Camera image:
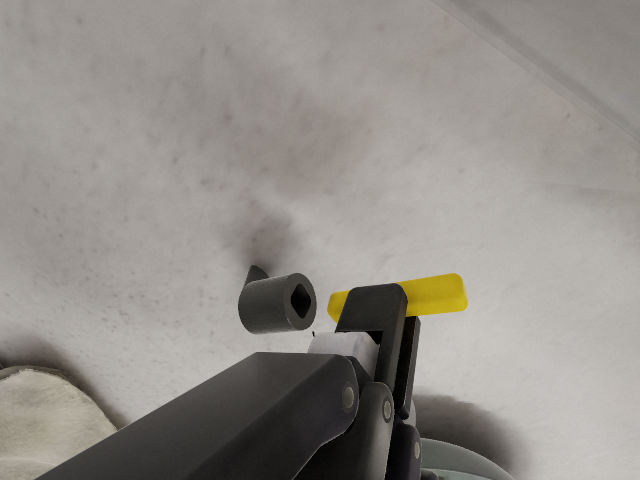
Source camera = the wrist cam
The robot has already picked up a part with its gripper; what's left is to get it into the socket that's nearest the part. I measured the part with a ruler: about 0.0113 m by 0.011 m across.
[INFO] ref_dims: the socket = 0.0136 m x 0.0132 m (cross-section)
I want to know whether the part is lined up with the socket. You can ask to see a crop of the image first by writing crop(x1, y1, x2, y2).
crop(260, 220, 440, 400)
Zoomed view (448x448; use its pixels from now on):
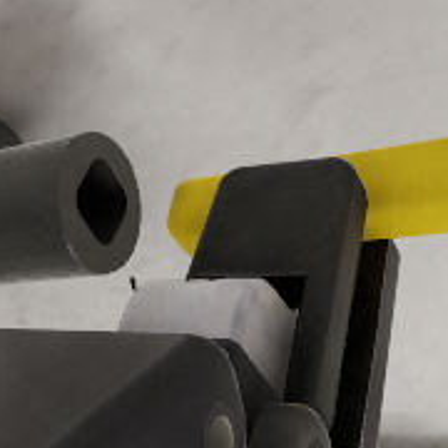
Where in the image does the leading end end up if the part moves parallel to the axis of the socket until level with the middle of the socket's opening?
[99, 231]
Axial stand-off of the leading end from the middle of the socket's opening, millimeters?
16.9 mm
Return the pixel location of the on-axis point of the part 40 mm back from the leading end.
[416, 188]
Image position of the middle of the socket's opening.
[102, 201]
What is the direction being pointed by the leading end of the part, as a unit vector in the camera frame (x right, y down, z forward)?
[-0.84, 0.22, 0.49]
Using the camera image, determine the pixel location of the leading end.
[179, 220]
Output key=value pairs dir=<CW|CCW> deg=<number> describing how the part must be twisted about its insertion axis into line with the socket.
dir=CW deg=11
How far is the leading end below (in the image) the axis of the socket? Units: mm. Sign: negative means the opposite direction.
5.2
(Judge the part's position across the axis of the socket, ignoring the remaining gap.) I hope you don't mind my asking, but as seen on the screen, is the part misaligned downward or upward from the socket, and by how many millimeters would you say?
Downward, 5.2 mm
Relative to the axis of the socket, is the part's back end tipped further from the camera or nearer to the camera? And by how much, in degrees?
0°
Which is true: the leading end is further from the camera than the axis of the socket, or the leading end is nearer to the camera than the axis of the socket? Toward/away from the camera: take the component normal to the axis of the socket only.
nearer
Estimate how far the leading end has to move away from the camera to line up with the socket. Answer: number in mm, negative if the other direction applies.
2.2
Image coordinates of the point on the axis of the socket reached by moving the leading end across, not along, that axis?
[181, 189]
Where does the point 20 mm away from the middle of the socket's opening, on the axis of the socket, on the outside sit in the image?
[196, 186]
